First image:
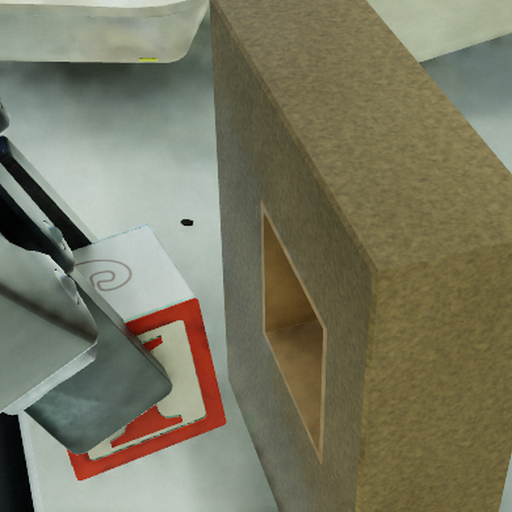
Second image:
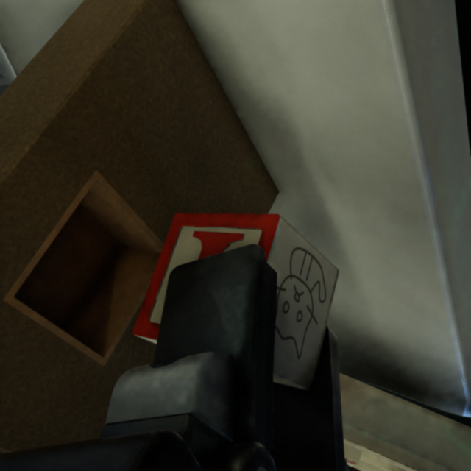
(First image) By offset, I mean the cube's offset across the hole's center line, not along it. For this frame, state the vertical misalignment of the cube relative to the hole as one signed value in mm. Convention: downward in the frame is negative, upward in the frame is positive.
+6.1 mm
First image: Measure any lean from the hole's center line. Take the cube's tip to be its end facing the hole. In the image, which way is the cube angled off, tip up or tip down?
Tip up
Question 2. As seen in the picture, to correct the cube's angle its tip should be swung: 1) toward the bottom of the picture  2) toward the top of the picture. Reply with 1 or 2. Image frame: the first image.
1
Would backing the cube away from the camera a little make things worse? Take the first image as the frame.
Yes
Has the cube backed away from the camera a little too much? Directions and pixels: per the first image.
Yes
